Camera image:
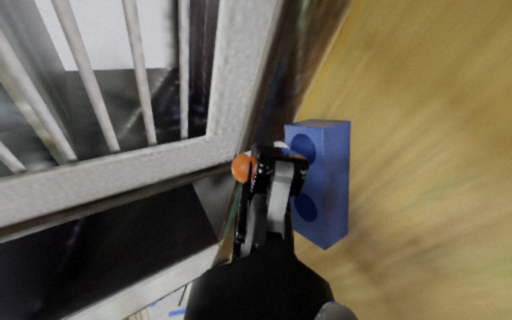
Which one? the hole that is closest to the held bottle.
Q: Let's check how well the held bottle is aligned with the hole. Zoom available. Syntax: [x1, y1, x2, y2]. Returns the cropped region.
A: [200, 70, 320, 190]
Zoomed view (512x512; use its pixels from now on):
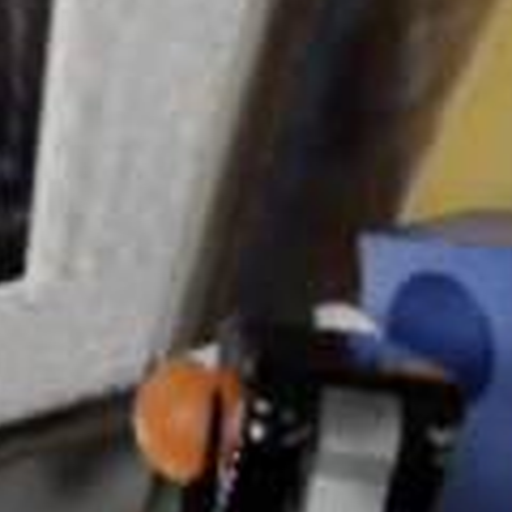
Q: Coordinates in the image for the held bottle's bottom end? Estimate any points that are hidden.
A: (348, 371)
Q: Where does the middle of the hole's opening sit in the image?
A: (437, 343)
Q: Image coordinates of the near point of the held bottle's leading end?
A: (393, 356)
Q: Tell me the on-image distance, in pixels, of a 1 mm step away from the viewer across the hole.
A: 2.6
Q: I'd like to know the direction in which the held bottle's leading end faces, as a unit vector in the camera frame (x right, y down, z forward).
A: [0.80, -0.24, 0.55]
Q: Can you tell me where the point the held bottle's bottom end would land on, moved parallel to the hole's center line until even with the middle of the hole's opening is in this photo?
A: (426, 345)
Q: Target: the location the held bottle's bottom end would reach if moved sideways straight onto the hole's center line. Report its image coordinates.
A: (357, 369)
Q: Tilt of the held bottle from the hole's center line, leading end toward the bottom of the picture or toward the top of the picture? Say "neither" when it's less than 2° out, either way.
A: neither
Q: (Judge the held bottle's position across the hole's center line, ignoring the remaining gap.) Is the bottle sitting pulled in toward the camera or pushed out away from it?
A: Pushed out away from the camera, 4.1 mm.
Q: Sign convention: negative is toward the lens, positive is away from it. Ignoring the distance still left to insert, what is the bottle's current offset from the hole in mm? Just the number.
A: 4.1
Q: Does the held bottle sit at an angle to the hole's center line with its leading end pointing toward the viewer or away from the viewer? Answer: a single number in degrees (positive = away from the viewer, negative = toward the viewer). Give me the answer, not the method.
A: 3.3
